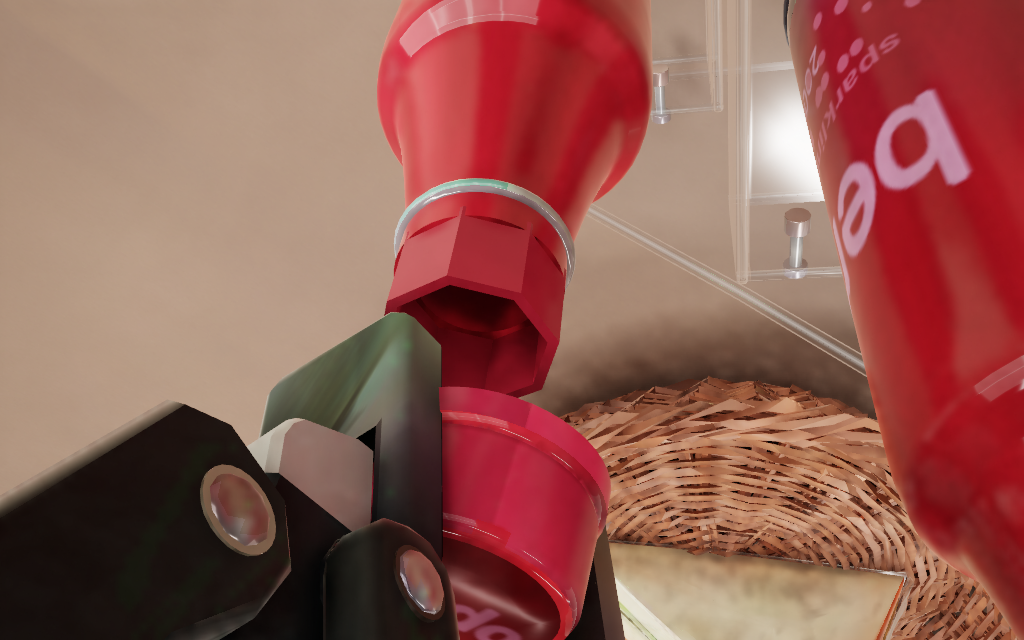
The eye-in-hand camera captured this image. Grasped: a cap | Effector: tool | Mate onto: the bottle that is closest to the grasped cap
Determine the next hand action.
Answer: Tilt the cap's tail end 8 degrees right and 4 degrees to the near side, pivoting on its leading end. Move the cap 0.6 cm left and 0.3 cm to the near side. Then push it straight on.
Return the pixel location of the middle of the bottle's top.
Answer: (466, 347)
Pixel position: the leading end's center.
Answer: (490, 468)
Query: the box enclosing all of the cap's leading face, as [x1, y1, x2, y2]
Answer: [374, 386, 611, 538]
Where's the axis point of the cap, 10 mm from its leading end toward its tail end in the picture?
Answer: (467, 539)
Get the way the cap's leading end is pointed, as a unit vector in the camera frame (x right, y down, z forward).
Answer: [0.25, -0.70, 0.68]
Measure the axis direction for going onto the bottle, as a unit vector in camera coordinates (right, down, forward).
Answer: [0.10, -0.68, 0.73]
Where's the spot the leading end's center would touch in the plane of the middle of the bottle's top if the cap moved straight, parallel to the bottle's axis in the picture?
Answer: (505, 370)
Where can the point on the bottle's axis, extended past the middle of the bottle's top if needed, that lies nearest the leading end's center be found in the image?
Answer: (447, 444)
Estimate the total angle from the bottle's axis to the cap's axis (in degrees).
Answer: 9
